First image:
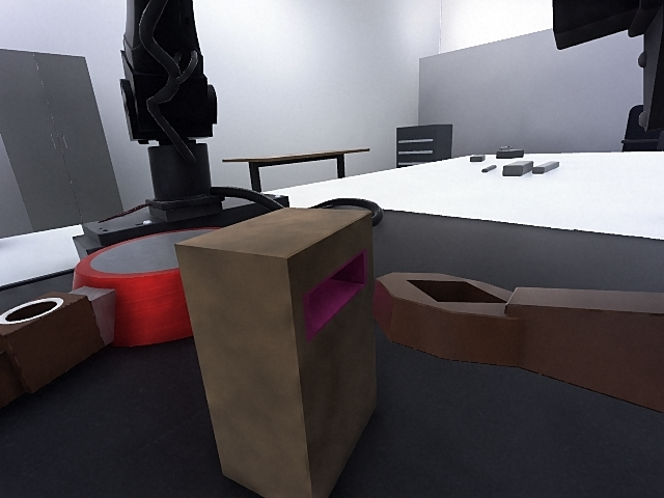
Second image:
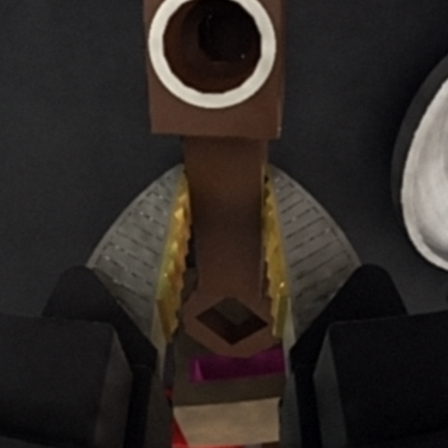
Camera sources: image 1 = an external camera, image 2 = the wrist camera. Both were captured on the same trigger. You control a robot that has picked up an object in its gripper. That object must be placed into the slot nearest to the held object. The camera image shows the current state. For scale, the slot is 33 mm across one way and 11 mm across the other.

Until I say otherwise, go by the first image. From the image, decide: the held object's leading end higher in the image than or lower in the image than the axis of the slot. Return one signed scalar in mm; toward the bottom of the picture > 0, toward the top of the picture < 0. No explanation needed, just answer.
-0.5
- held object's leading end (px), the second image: (234, 346)
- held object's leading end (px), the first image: (382, 292)
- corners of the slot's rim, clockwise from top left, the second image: (196, 358), (282, 348), (286, 370), (195, 380)
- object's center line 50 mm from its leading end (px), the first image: (624, 355)
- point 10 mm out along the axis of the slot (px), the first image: (374, 293)
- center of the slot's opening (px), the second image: (240, 365)

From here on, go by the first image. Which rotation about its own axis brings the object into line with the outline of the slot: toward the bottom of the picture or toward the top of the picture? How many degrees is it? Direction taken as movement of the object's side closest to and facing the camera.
down, 11 degrees

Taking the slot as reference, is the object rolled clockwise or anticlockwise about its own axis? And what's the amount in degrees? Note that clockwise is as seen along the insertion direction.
clockwise, 11 degrees
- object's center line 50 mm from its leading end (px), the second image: (233, 230)
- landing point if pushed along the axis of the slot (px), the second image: (237, 365)

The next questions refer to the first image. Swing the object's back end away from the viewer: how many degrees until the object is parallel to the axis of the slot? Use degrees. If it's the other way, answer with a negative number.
5
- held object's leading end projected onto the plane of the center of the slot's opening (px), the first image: (342, 286)
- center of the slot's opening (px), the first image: (341, 288)
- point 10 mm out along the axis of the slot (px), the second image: (236, 349)

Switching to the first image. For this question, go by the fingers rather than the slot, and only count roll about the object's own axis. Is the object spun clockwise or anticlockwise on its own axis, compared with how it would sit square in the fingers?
clockwise
